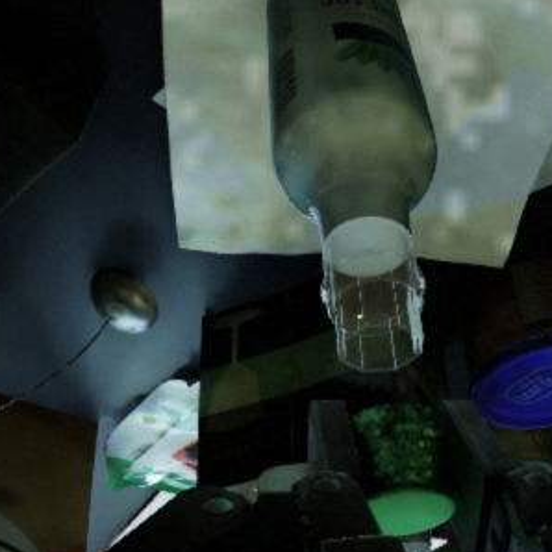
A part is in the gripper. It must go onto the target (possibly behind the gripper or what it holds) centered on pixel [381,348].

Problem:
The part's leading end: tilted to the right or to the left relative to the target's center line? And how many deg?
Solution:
1.7 deg left
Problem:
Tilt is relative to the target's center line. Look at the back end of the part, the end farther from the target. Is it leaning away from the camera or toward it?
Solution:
Toward it
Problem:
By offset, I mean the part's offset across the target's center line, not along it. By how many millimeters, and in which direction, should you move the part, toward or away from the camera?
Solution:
3 mm toward the camera
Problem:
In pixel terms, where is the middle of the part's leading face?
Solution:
[391, 433]
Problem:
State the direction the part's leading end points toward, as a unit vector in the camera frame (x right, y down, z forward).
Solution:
[-0.04, -0.81, 0.58]
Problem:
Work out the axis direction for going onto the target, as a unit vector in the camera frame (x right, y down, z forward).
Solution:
[-0.02, -0.83, 0.55]
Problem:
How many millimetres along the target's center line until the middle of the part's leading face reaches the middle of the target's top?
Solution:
21 mm
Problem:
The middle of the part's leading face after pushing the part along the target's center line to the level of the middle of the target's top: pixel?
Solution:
[383, 355]
